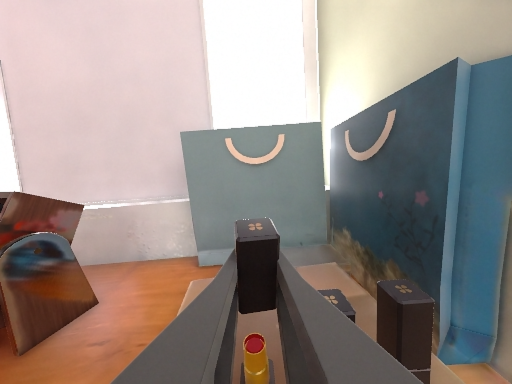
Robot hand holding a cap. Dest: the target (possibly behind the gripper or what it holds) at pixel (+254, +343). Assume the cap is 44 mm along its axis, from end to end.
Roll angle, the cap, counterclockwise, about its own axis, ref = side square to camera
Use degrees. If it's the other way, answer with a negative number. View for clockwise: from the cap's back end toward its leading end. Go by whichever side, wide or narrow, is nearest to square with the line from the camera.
8
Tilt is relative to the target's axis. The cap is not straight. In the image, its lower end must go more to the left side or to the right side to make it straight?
right
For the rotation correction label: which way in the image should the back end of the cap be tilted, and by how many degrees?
Left, 3°
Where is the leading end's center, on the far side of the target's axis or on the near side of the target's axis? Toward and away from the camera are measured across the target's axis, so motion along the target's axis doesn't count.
Far side
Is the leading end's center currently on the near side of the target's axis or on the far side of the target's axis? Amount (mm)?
Far side, 1.6 mm
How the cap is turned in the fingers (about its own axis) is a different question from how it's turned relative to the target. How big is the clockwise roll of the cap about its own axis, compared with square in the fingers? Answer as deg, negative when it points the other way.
-8
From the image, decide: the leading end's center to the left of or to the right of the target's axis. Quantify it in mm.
Right, 3.2 mm
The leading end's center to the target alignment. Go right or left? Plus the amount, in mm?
Left, 3.2 mm
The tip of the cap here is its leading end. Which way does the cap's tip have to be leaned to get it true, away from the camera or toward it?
Toward
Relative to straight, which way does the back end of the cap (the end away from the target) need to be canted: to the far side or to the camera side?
Far side
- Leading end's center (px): [255, 295]
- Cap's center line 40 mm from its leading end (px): [255, 233]
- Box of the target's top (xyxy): [243, 332, 265, 354]
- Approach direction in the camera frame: [0.07, 0.99, 0.12]
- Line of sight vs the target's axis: 43°
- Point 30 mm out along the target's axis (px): [250, 295]
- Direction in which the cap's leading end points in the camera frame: [0.01, 0.95, 0.30]
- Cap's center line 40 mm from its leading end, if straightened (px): [250, 227]
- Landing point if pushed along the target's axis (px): [259, 339]
